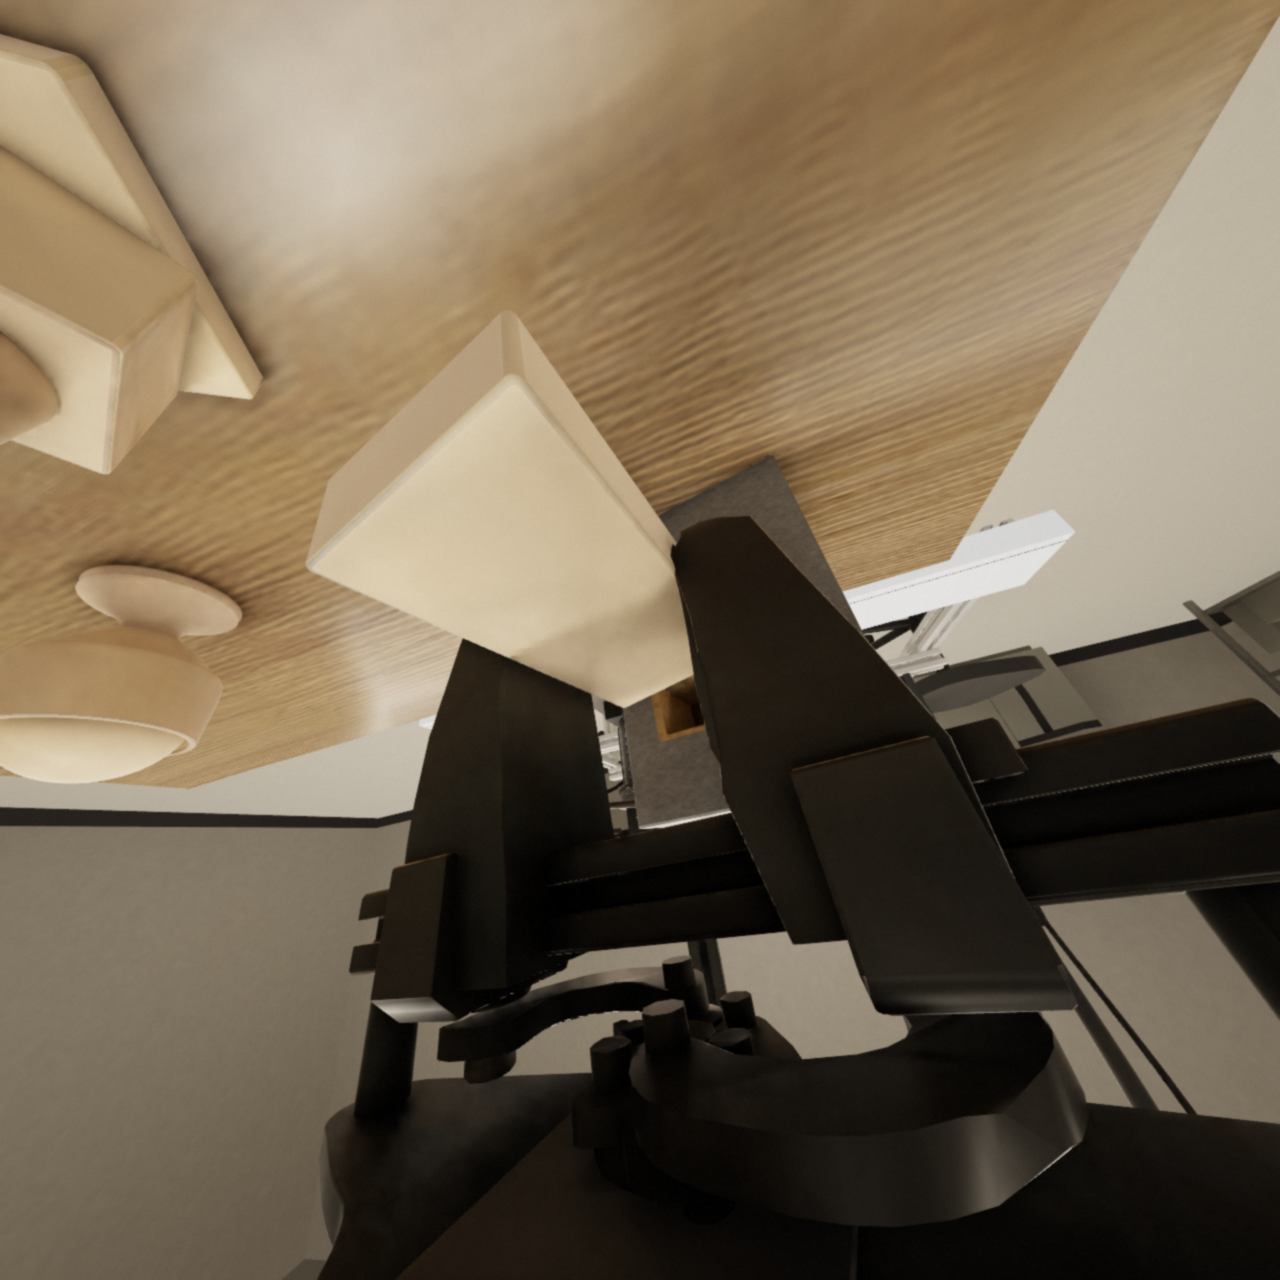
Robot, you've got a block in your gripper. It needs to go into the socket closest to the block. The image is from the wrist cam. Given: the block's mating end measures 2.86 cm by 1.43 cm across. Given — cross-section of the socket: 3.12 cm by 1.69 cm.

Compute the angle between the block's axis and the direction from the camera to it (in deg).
32

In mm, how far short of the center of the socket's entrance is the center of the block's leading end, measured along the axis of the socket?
36 mm

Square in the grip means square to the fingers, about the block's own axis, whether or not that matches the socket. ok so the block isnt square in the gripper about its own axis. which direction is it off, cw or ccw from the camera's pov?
ccw

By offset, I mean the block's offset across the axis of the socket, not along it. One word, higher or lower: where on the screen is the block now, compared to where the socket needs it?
lower

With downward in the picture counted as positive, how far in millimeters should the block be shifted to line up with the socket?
-1 mm

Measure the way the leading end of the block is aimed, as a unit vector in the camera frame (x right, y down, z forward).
[0.48, 0.37, 0.80]

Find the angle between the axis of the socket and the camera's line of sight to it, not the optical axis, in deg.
25

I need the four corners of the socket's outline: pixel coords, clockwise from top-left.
(657, 685), (748, 653), (766, 706), (666, 735)

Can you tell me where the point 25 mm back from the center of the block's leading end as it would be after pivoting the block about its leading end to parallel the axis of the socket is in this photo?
(608, 605)

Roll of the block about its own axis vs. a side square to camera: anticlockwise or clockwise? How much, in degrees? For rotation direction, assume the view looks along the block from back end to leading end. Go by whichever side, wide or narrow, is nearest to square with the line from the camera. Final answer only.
27 degrees clockwise

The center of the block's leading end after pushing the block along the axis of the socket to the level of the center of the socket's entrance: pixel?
(722, 696)

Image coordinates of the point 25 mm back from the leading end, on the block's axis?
(608, 605)

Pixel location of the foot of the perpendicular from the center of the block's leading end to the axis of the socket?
(651, 654)

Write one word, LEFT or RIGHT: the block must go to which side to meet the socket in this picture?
LEFT

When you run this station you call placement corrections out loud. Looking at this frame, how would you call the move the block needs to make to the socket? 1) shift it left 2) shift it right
1

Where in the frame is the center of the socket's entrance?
(707, 694)

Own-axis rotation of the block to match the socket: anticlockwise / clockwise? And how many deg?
8 degrees clockwise

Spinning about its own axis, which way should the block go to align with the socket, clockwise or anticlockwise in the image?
It should go clockwise.
